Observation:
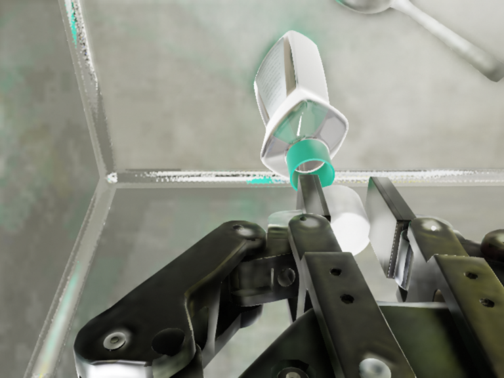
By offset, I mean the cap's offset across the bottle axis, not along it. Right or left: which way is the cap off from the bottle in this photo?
It's off to the right.
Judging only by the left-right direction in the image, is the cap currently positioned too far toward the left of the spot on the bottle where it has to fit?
No
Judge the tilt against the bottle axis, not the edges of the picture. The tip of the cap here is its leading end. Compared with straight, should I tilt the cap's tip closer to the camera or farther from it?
Closer to the camera.
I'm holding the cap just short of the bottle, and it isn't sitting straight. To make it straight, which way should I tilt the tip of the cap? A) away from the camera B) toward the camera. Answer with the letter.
B
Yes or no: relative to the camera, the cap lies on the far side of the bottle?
Yes
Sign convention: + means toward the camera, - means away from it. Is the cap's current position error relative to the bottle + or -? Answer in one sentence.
The error is -.
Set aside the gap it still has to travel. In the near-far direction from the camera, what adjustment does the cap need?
Move it nearer the camera.
